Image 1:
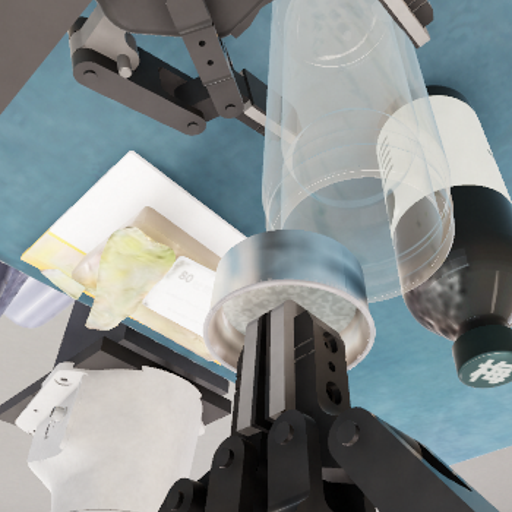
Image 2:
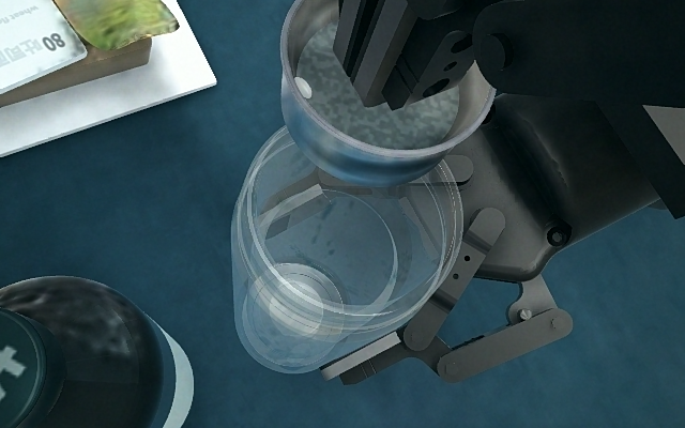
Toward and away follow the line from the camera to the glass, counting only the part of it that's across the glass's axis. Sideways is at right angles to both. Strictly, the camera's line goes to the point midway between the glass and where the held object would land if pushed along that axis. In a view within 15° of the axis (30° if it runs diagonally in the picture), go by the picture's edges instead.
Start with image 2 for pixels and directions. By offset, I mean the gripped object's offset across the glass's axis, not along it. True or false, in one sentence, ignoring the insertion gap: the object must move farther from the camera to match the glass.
False, it must not move farther from the camera.
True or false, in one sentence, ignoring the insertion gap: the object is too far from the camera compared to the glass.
True, it is too far from the camera.
